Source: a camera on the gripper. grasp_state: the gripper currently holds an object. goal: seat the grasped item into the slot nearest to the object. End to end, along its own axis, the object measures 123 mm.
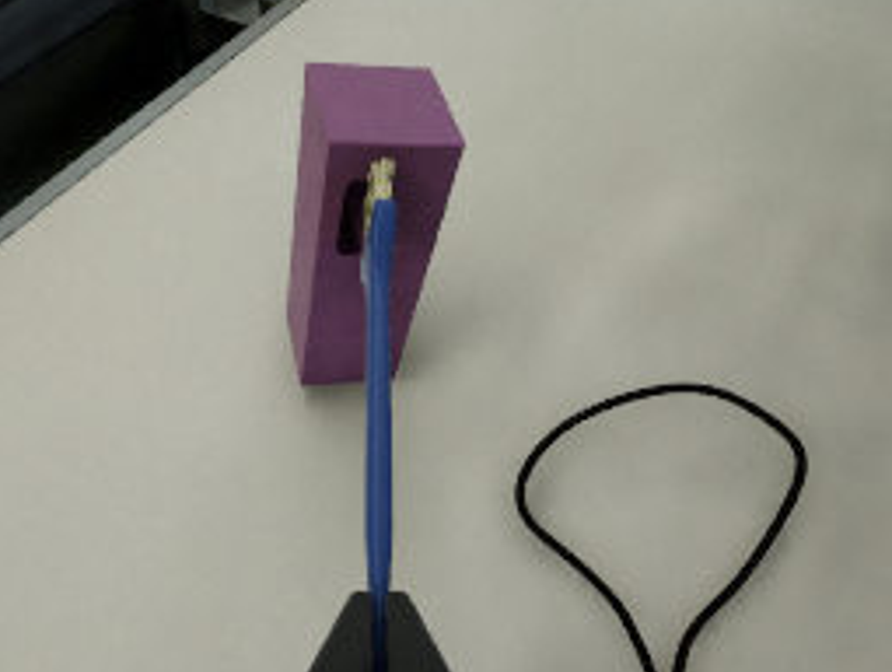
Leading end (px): (377, 187)
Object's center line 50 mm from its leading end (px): (377, 352)
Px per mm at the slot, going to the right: 4.0
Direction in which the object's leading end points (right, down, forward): [-0.01, -0.85, 0.53]
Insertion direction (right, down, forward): [-0.23, -0.83, 0.51]
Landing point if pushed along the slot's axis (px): (376, 184)

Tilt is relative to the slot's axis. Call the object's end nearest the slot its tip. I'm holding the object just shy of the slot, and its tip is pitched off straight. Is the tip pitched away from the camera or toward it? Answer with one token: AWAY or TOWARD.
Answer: AWAY

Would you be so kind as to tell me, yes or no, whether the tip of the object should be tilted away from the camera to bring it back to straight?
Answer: No

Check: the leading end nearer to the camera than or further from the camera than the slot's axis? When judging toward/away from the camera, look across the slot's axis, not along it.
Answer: Nearer

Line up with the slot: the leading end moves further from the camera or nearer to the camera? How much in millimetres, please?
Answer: Further, 8.4 mm

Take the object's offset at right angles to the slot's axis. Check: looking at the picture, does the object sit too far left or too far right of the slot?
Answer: Too far right

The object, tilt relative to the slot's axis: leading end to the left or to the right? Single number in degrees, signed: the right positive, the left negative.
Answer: 12

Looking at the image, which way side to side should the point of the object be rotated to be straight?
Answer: Left
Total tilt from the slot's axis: 13°
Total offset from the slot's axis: 11.3 mm
